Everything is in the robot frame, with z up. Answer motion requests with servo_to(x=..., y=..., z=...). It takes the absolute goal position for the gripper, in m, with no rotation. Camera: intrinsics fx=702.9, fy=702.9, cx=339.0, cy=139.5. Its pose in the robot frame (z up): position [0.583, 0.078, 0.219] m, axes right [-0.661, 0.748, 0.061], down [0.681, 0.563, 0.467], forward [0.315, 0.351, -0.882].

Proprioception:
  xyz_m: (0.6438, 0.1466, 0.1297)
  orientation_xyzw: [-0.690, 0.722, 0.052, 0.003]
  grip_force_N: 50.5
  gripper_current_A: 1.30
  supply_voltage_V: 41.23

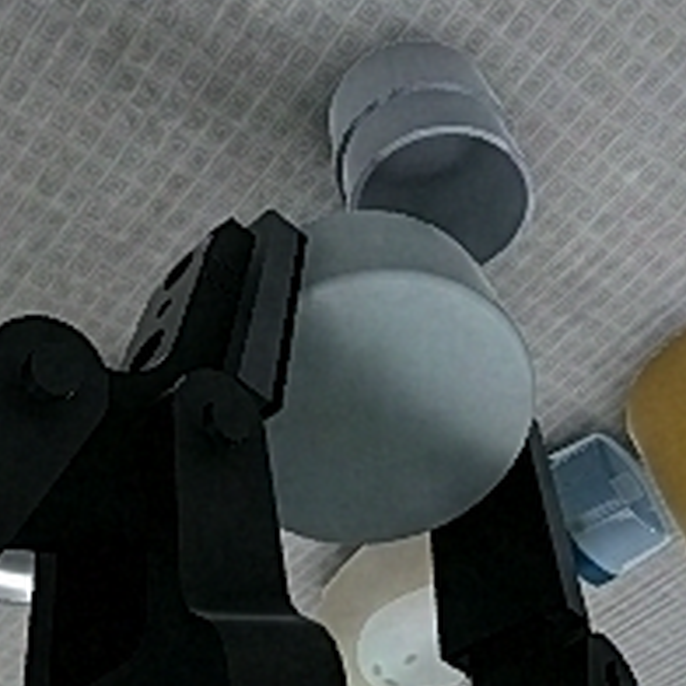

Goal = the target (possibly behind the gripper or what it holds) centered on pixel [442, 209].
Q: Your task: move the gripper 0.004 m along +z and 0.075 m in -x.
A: servo_to(x=0.5688, y=0.1466, z=0.1337)
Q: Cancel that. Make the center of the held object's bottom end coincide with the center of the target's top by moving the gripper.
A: servo_to(x=0.6282, y=0.1646, z=0.0882)
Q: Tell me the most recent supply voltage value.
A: 41.23 V
